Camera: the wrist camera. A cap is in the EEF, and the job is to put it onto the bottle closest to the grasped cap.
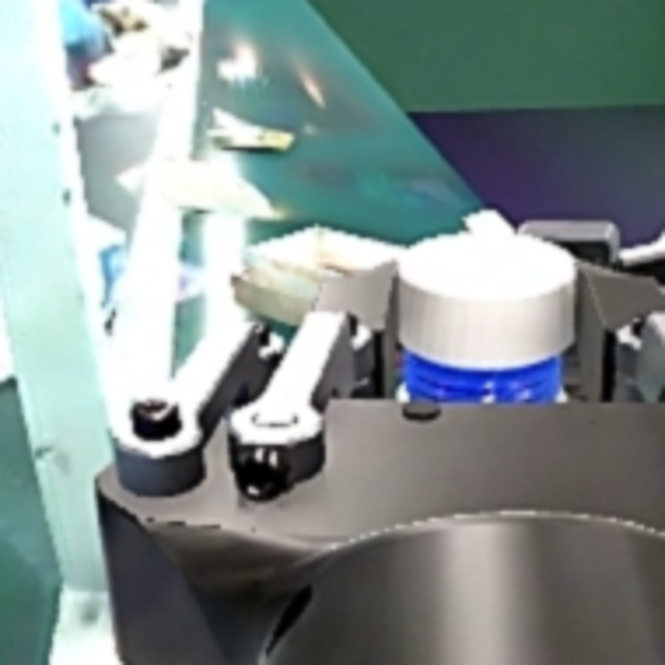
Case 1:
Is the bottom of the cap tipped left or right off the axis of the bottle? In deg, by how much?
0 degrees
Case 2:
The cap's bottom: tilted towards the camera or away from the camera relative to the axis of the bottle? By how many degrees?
2 degrees away
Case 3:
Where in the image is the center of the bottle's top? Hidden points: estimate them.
(483, 341)
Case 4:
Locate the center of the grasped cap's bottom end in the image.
(485, 330)
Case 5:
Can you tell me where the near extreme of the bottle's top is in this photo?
(482, 371)
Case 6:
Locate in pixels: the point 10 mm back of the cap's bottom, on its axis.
(486, 285)
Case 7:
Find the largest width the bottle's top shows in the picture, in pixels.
149
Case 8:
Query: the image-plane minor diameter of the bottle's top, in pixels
57
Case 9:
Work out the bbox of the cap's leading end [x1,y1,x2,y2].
[394, 297, 575, 369]
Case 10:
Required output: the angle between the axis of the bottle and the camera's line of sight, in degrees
68
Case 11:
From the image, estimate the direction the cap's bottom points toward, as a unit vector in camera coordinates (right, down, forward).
[-0.01, 0.97, 0.23]
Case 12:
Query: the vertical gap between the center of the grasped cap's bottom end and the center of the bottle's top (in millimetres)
1.6
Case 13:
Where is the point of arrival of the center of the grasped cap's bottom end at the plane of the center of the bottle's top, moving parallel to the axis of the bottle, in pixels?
(484, 338)
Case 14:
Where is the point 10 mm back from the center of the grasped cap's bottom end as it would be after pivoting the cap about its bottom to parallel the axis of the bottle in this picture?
(486, 284)
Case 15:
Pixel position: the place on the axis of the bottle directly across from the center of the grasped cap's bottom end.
(483, 333)
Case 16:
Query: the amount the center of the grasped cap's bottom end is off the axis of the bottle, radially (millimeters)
1.7
